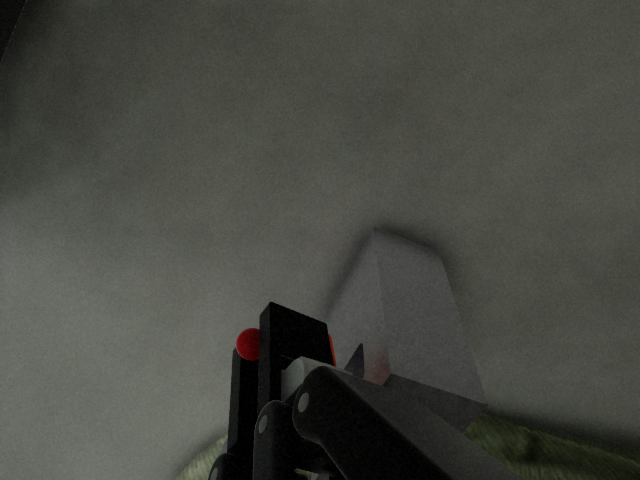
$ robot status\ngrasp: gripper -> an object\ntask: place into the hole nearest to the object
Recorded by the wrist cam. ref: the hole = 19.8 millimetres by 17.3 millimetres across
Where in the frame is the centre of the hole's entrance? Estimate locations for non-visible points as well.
[351, 376]
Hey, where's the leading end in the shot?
[321, 367]
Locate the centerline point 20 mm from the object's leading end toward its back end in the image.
[269, 349]
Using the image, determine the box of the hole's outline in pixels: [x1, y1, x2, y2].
[339, 339, 365, 414]
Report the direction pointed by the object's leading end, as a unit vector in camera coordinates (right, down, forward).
[0.84, 0.38, 0.39]
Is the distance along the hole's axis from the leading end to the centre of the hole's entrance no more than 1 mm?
no
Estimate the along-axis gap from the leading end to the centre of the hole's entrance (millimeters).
11.7
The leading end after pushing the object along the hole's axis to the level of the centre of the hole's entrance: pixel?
[354, 377]
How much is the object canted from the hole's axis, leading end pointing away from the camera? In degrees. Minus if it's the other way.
14
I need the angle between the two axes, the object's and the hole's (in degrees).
14
